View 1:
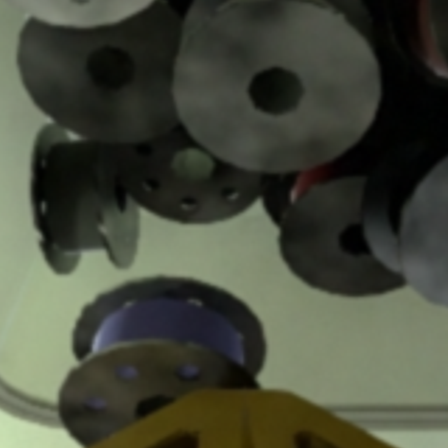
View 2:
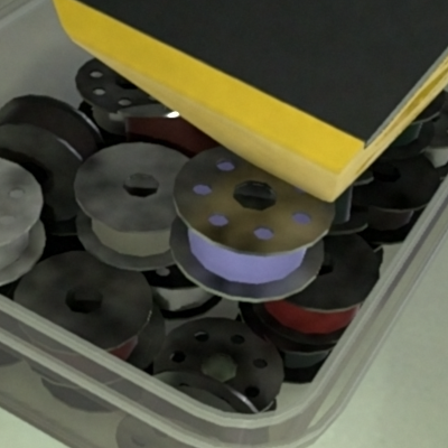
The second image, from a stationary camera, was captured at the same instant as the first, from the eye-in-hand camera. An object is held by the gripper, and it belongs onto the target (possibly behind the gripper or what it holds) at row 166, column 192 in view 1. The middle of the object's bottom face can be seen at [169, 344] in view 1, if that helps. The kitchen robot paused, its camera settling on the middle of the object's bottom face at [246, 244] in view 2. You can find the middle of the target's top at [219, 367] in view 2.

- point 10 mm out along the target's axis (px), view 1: [186, 215]
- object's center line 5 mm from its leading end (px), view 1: [165, 382]
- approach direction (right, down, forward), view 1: [0.03, -0.59, 0.80]
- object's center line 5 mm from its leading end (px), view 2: [251, 216]
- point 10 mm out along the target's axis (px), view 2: [225, 327]
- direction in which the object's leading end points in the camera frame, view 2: [-0.13, 0.68, 0.72]
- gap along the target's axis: 29 mm
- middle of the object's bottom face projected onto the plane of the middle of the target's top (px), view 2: [226, 373]
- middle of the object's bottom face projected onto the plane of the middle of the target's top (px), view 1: [190, 175]

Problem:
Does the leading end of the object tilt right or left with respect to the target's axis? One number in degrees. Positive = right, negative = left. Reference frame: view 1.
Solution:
-1

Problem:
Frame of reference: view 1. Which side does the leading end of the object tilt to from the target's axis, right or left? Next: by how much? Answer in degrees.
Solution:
left, 1°

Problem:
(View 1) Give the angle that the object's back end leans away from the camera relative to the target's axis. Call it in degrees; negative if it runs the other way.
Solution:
0

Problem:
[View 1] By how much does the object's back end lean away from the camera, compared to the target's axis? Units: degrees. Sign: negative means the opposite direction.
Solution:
0

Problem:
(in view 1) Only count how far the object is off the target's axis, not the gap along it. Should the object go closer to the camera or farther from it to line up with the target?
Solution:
Closer

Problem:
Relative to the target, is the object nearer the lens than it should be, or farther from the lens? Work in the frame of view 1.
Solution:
Farther

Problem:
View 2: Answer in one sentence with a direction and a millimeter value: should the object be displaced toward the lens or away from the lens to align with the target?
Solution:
It should be displaced 1 mm away from the lens.

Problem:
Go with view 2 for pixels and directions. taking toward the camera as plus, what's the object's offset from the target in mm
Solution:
+1 mm
